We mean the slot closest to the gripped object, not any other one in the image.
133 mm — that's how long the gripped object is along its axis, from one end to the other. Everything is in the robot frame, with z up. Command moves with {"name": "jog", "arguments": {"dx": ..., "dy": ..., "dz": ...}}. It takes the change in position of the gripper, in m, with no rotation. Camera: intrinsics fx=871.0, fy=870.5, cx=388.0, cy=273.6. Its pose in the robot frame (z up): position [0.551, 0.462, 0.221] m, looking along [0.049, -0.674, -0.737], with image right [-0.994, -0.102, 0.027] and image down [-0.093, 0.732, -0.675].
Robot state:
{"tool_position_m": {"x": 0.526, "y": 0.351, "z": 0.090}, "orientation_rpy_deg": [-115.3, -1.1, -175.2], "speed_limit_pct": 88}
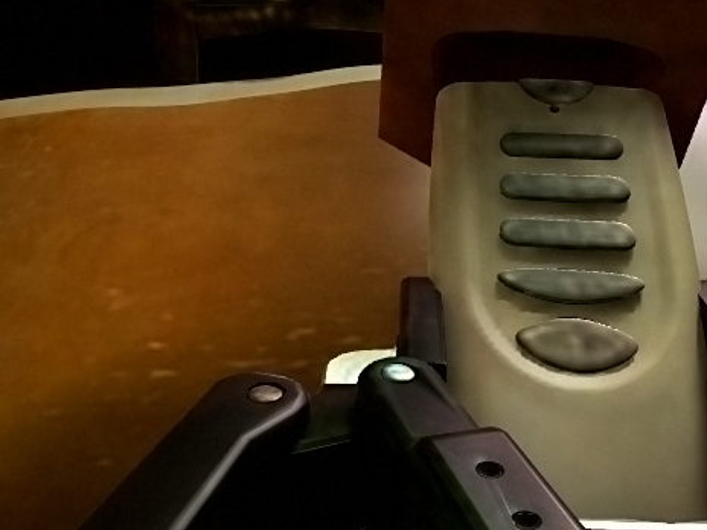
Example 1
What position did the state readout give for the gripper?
{"x": 0.526, "y": 0.351, "z": 0.090}

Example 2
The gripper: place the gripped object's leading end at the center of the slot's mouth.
{"name": "jog", "arguments": {"dx": 0.000, "dy": -0.010, "dz": 0.001}}

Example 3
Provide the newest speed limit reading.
88%
